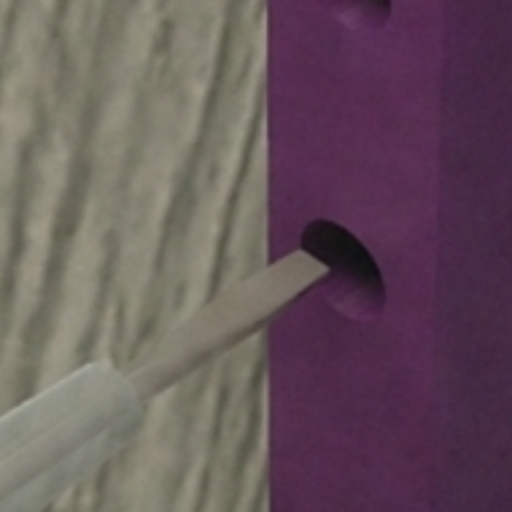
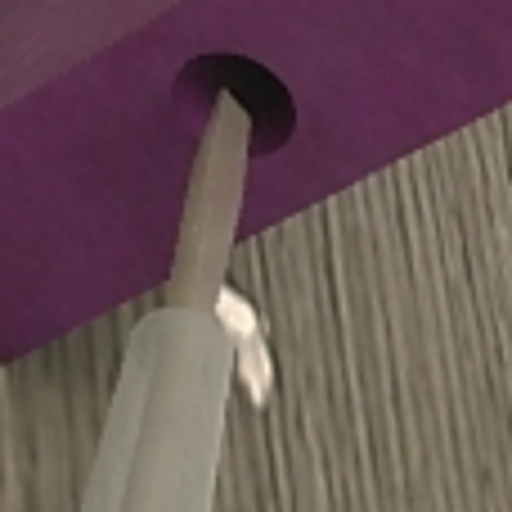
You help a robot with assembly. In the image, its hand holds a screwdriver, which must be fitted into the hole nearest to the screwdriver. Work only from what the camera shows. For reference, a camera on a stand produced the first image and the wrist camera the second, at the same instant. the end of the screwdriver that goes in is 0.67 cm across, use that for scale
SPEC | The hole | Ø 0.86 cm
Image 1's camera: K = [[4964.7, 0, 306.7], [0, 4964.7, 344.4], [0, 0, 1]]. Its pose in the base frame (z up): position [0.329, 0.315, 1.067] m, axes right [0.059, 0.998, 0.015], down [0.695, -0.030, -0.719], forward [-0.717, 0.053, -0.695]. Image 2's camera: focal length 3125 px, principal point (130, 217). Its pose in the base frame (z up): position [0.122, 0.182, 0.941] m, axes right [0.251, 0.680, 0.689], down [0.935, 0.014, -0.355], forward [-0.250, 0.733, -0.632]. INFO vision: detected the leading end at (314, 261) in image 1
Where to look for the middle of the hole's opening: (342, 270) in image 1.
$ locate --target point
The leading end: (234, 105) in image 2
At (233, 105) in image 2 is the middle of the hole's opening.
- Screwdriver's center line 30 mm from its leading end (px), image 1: (48, 443)
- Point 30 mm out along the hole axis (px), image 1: (47, 479)
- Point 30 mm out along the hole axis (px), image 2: (79, 414)
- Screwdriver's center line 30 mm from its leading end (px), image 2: (165, 423)
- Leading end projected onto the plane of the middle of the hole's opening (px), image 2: (244, 85)
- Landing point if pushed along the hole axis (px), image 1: (334, 247)

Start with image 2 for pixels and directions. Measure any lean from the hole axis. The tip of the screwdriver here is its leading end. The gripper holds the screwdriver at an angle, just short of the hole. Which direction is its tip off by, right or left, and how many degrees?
Left, 9 degrees

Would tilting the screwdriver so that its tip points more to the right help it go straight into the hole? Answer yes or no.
yes

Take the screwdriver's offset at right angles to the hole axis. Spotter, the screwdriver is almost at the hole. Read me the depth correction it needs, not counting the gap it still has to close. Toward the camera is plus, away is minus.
-2 mm

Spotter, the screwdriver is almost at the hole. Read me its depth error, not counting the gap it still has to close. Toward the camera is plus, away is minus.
+2 mm

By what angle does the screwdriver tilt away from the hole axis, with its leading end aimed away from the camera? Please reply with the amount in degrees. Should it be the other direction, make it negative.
5

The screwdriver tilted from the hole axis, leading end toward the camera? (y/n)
No

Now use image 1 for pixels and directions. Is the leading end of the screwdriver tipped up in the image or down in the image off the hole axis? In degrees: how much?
Down, 1 deg
